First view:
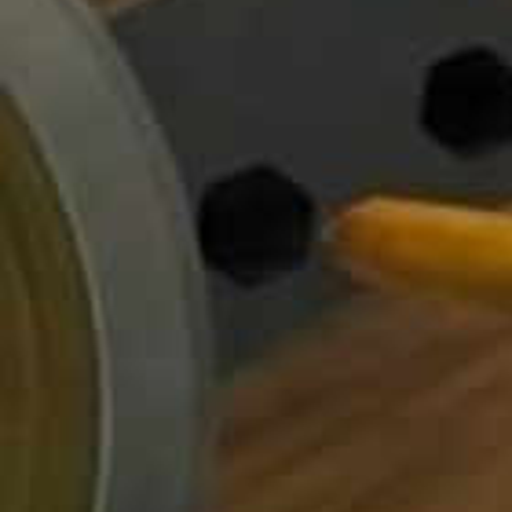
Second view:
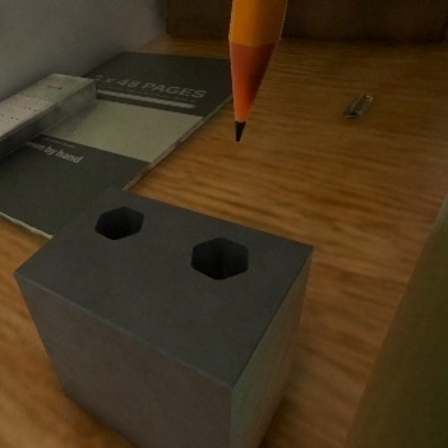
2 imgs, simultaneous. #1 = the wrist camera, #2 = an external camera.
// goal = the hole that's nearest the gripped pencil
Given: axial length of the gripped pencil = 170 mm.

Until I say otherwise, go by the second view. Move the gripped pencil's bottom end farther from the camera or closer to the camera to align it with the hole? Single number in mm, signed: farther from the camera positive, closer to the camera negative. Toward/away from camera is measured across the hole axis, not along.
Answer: 2
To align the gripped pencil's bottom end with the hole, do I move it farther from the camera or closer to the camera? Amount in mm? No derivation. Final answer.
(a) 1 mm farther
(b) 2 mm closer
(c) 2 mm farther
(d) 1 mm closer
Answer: c
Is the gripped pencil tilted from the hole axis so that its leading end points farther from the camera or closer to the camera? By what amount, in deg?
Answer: 1° farther
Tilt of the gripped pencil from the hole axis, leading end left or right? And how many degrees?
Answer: 5° left
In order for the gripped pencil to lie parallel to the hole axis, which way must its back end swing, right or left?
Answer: left
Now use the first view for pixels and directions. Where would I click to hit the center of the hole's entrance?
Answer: (255, 226)
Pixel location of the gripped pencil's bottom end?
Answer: (320, 230)
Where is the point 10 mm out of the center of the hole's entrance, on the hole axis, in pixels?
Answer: (287, 224)
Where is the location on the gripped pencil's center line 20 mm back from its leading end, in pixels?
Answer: (382, 241)
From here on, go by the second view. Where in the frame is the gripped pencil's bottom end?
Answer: (237, 141)
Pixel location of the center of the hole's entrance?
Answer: (219, 257)
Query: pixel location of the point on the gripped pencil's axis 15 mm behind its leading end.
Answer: (251, 50)
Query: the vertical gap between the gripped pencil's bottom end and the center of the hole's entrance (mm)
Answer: 29
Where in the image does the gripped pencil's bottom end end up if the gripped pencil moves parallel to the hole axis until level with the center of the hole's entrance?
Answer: (233, 264)
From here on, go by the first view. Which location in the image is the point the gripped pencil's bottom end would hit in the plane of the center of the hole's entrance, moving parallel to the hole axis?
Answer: (223, 237)
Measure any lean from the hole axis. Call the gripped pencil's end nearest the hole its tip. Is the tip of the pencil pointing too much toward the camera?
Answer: No
